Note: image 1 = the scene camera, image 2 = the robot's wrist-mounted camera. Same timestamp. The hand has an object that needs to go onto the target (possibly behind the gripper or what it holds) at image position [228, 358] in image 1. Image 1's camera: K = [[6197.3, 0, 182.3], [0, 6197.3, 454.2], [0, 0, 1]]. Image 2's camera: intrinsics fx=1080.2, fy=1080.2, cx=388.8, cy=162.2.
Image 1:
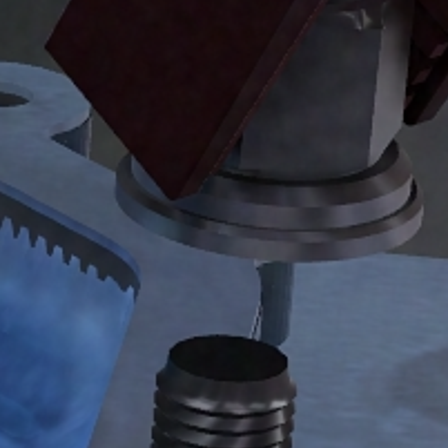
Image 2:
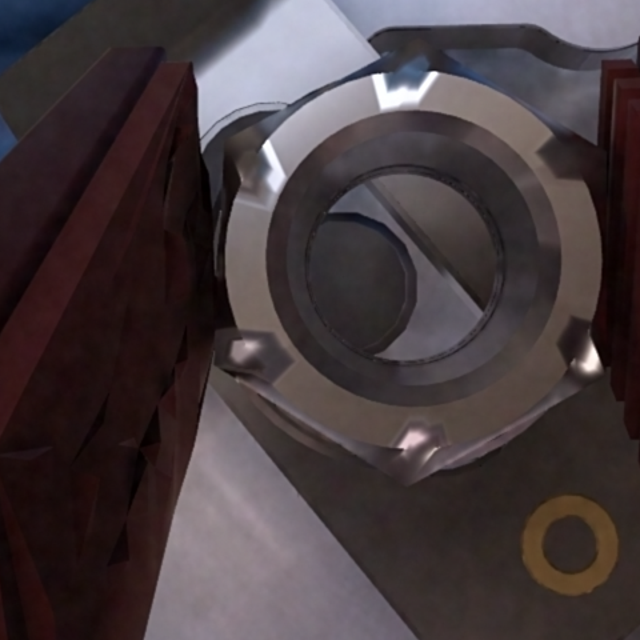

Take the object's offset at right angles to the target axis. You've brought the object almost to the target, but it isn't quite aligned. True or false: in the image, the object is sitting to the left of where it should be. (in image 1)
False

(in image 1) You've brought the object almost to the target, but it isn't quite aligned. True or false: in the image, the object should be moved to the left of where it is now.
True

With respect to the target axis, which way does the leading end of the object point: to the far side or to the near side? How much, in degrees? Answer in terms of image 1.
0°

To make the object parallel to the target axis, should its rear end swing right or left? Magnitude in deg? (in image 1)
left, 1°

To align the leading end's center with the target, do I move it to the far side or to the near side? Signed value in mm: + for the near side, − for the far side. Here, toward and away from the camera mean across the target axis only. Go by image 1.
5.3
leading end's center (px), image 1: (268, 204)
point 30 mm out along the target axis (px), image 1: (251, 88)
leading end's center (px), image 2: (403, 266)
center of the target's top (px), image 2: (340, 286)
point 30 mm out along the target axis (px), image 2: (322, 283)
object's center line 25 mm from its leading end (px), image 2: (413, 256)
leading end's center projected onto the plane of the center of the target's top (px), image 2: (400, 270)
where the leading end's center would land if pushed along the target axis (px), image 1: (256, 341)

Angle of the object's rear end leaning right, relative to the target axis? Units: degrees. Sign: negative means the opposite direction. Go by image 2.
1
